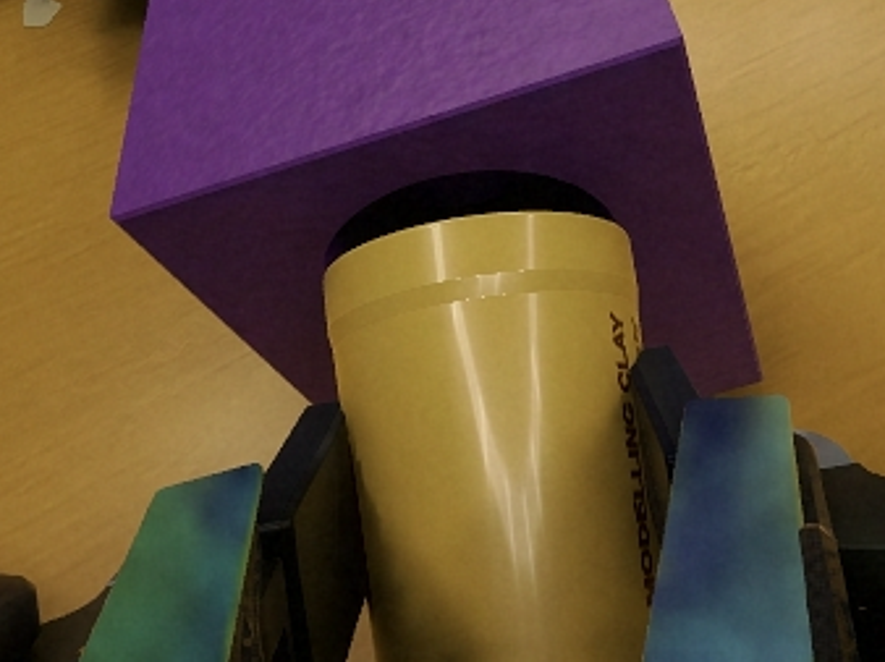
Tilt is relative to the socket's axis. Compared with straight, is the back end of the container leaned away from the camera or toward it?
Away from the camera
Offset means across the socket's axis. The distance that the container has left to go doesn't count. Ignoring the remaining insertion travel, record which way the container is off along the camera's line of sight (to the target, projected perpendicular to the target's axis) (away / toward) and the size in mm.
Toward, 11.3 mm
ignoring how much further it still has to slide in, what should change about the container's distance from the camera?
make it farther
